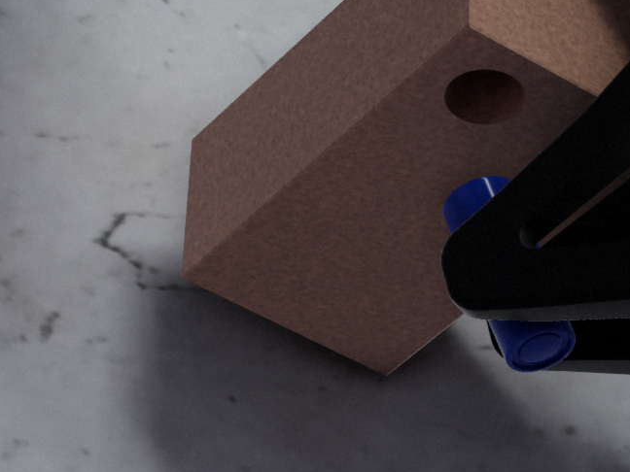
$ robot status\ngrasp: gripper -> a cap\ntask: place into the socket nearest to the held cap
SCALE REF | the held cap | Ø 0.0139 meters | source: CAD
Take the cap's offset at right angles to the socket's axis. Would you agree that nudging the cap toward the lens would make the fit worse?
No

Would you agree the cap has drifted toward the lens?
No

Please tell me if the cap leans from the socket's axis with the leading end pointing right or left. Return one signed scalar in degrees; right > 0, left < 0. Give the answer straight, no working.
-19

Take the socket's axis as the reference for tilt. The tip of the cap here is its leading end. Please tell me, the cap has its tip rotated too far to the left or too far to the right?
Too far to the left.

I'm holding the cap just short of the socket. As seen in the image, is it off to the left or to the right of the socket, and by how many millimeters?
To the left, 1.0 mm

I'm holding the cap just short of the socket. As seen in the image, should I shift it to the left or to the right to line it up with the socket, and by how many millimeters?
To the right, 1.0 mm

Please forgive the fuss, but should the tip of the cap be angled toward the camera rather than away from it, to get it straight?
No

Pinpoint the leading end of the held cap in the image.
[478, 200]

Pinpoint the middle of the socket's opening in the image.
[484, 97]

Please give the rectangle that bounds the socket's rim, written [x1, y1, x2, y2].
[444, 69, 525, 124]

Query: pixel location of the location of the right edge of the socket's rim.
[525, 97]

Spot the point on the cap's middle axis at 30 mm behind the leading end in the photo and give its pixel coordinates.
[533, 332]

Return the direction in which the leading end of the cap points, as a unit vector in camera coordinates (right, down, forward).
[-0.31, -0.75, 0.59]

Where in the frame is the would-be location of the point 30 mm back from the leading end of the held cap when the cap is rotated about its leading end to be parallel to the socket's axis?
[478, 332]

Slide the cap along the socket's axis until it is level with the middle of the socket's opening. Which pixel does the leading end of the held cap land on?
[479, 136]

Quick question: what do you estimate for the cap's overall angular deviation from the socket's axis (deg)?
19 deg

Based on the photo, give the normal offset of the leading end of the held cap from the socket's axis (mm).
10.6 mm
